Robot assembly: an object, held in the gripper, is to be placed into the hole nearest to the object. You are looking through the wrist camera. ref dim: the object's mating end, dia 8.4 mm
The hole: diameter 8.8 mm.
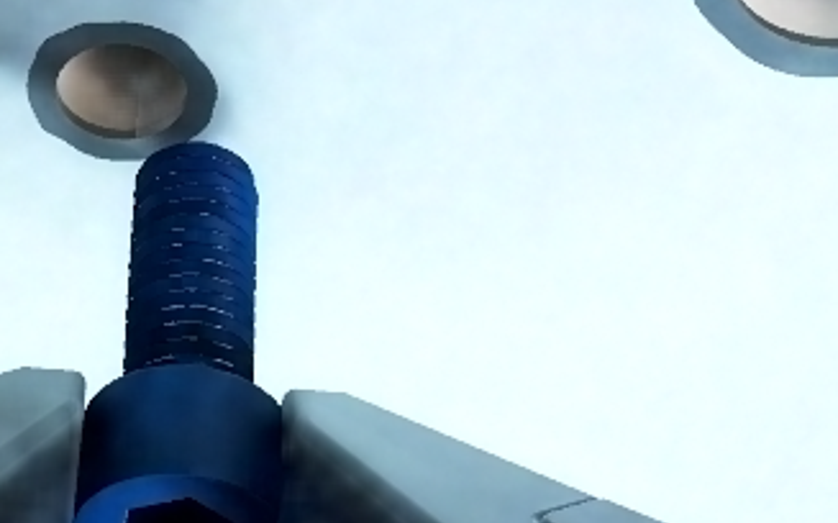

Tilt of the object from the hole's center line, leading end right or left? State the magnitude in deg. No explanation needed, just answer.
1 deg right
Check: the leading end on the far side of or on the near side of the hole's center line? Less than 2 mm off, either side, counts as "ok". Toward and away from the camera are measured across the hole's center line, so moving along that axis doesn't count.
Far side
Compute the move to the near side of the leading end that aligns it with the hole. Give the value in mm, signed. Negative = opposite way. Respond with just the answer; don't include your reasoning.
2.9
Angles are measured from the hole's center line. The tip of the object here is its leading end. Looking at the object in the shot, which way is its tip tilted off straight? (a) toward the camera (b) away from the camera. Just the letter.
a
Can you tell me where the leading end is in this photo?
[197, 183]
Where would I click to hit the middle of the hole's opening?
[121, 92]
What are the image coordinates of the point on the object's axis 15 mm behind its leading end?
[187, 362]
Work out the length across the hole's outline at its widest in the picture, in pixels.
131
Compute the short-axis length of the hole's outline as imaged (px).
94
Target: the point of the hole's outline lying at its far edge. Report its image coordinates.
[119, 139]
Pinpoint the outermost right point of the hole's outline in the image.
[187, 95]
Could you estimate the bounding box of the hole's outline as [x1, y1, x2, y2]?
[55, 43, 186, 139]
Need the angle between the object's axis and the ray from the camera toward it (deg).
48
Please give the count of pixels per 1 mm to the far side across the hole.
10.8
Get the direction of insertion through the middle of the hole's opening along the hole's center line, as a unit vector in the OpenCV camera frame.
[0.01, -0.70, 0.71]
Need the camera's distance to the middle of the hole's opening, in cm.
15.9 cm
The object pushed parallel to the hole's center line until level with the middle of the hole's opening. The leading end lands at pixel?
[198, 127]
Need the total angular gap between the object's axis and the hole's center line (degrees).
3
